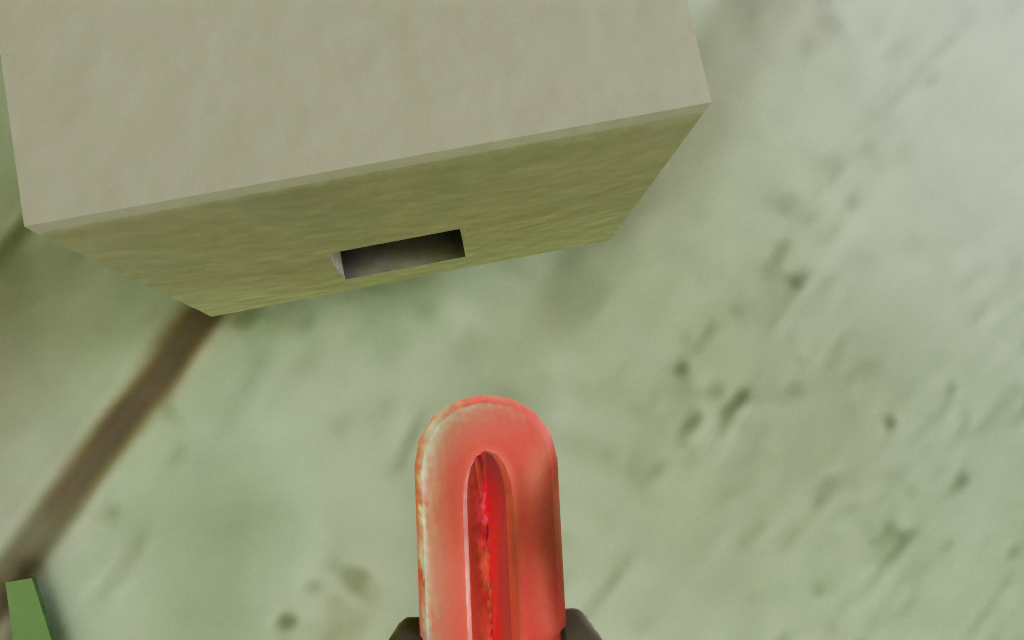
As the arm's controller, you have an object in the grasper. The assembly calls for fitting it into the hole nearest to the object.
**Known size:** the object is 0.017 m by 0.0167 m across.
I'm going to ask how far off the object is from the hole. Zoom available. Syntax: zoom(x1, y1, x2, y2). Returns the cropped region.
zoom(130, 60, 710, 640)
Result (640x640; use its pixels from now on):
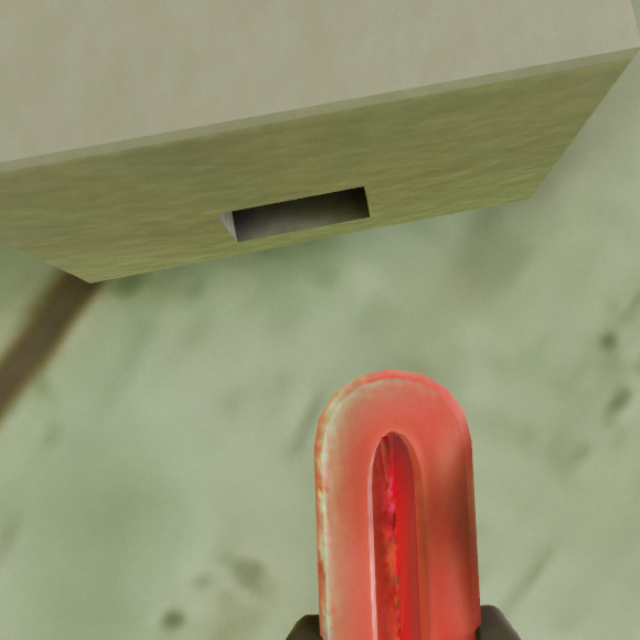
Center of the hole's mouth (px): [299, 215]
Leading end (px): [389, 371]

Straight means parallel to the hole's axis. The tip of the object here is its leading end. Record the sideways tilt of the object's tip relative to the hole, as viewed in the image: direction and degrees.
Right, 9°
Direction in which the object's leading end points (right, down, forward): [-0.05, -0.99, 0.12]

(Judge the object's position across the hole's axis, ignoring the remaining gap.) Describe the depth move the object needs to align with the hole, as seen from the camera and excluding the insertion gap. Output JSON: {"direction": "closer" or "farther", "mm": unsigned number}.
{"direction": "farther", "mm": 6}

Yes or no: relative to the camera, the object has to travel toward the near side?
No
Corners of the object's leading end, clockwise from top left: [344, 371], [435, 367], [427, 372], [348, 375]
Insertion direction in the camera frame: [-0.20, -0.97, 0.12]
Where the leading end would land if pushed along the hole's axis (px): [353, 194]
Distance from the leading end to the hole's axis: 9 mm
